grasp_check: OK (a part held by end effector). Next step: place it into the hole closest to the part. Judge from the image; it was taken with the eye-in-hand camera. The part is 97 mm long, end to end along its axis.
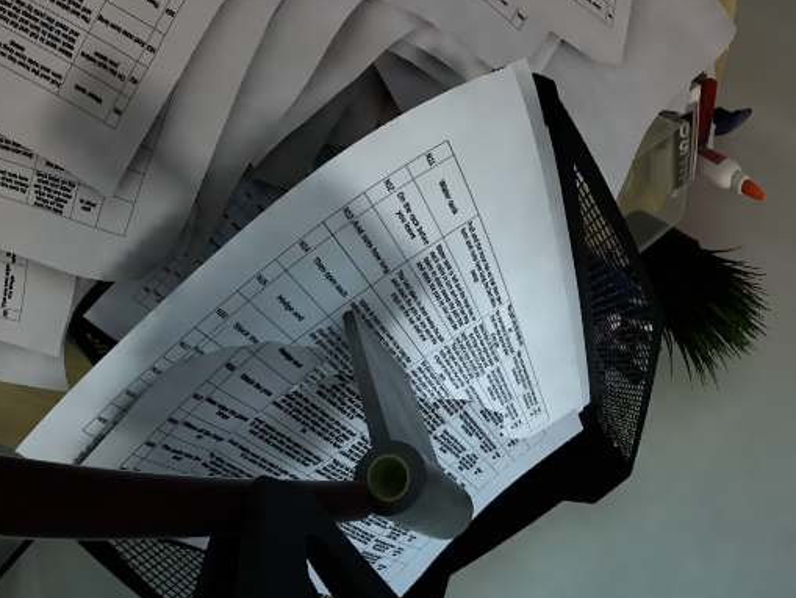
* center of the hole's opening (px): (388, 477)
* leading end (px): (359, 500)
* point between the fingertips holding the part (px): (263, 496)
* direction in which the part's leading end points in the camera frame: [0.46, 0.24, 0.85]
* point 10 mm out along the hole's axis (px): (372, 468)
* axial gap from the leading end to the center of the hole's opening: 1 mm
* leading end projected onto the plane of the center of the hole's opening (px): (360, 500)
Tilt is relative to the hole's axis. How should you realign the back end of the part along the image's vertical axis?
Tilt it up
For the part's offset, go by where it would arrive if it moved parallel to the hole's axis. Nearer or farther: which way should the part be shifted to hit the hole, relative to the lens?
Nearer
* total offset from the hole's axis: 10 mm
